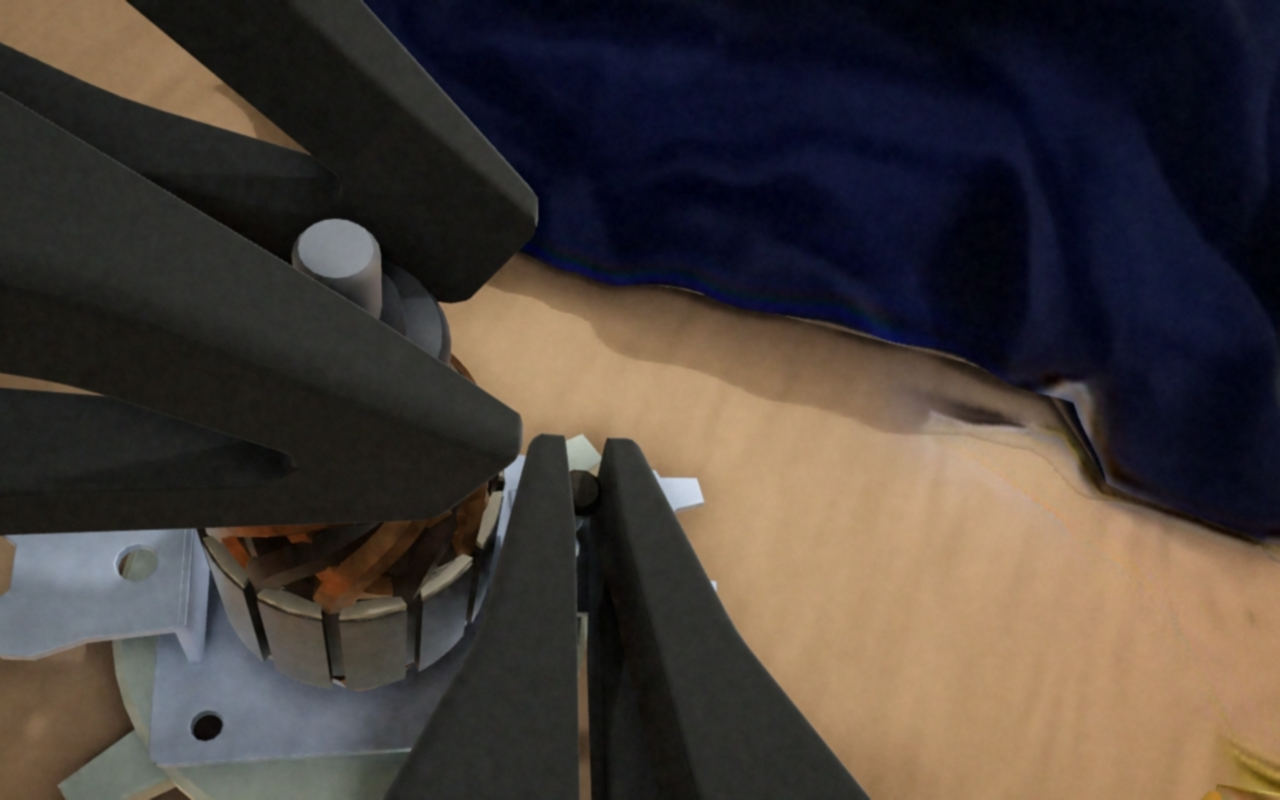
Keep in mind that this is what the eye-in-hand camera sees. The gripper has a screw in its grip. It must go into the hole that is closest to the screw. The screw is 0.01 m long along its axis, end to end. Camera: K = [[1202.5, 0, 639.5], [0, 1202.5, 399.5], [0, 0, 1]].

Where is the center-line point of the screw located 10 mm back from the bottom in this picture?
(580, 488)
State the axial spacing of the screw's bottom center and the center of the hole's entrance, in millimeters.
0.5 mm
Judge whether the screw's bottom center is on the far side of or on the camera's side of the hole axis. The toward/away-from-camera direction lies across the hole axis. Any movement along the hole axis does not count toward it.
far side
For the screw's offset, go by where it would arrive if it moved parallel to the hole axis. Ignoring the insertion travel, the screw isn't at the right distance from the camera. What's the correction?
Bring it closer to the camera.
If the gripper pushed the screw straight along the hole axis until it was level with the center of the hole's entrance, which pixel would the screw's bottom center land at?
(568, 525)
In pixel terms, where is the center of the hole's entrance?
(561, 546)
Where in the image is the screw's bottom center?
(569, 523)
